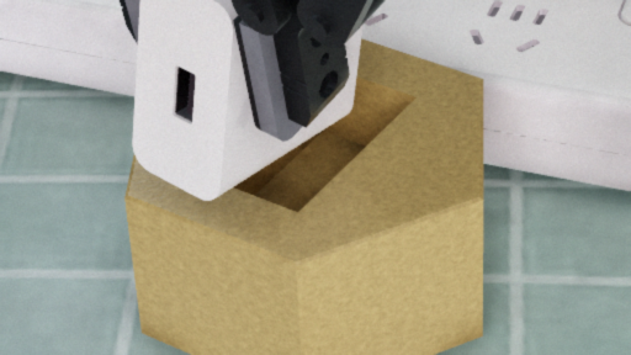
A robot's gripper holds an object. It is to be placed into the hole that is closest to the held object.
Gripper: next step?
Tilt the object's tail end 8.1° left and 3.4° closer to the camera, pivoting on its leading end. Turn it 4.0° counterclockwise, as seen from its tail end. Shift the object 15.6 mm right and 15.2 mm farther from the camera. Then guide it straight in.
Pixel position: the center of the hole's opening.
[309, 134]
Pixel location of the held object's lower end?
[243, 142]
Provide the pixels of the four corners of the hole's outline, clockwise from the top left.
[197, 174], [319, 64], [416, 97], [298, 212]
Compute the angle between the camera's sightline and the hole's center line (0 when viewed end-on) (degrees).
53.3°
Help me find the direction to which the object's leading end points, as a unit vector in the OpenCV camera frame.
[-0.09, 0.82, 0.56]
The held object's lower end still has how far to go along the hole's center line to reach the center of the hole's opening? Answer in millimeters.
10.4 mm
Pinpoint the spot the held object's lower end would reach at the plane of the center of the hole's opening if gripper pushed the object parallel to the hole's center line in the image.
[246, 178]
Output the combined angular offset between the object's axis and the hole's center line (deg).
8.7°
